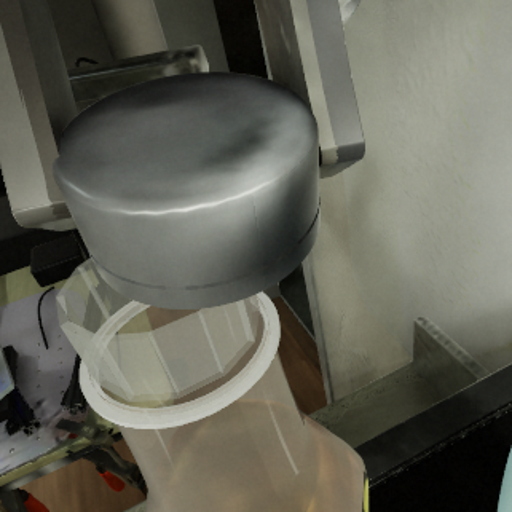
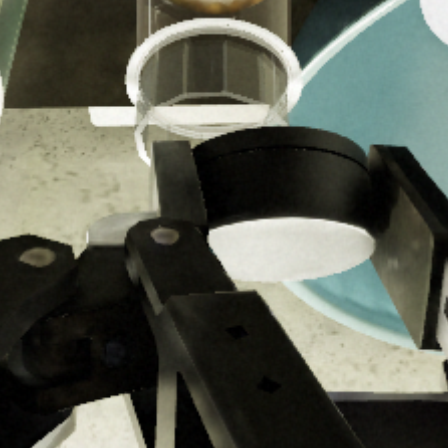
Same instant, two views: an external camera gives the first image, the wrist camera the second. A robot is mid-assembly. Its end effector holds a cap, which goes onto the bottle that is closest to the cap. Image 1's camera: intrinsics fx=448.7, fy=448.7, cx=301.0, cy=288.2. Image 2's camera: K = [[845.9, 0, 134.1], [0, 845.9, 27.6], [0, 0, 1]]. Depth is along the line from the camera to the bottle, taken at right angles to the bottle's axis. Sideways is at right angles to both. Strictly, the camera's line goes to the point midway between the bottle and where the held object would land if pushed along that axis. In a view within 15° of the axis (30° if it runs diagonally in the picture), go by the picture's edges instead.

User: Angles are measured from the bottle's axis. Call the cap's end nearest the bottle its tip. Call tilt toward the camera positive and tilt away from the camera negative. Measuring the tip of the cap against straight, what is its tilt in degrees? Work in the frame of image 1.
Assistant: -11°

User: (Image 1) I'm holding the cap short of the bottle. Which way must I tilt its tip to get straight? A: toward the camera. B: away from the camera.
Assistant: A

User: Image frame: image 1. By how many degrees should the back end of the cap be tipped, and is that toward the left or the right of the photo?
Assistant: 3°, toward the left.

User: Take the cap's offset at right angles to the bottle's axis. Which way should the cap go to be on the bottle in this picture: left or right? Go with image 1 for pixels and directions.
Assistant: left

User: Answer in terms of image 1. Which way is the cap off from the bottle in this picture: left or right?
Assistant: right

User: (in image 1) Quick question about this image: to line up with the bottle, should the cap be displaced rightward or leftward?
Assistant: It should be displaced leftward.
